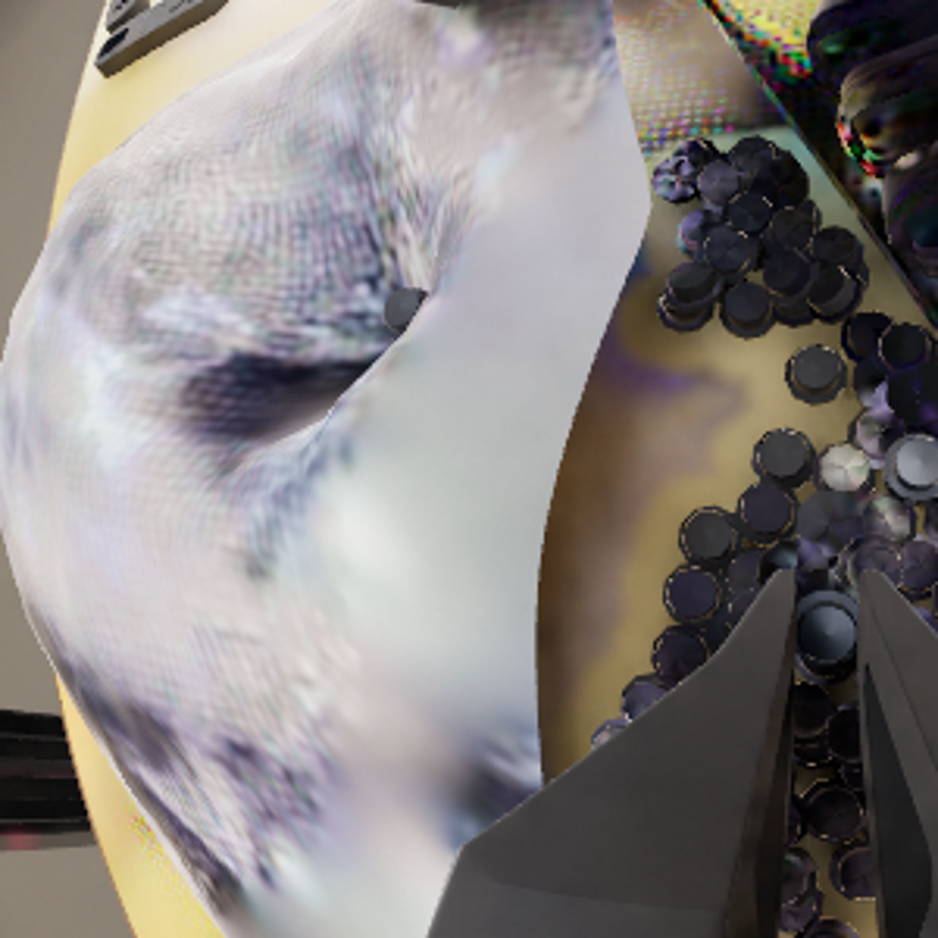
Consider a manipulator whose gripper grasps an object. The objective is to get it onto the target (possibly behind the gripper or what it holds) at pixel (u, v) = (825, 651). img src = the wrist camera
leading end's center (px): (826, 627)
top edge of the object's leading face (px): (826, 588)
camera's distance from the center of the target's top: 13.5 cm
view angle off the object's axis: 13.8°
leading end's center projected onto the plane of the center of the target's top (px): (826, 629)

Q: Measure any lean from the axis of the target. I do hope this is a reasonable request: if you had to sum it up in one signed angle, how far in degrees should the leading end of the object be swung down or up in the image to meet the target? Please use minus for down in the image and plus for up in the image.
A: -15.7°

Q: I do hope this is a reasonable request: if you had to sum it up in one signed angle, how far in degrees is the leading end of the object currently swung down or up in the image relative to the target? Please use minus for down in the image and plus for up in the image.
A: +15.7°

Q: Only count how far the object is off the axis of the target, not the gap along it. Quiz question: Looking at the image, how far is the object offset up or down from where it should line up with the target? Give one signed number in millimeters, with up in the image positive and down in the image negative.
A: +4 mm

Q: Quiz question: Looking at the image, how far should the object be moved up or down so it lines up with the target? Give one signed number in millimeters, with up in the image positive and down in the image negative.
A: -4 mm
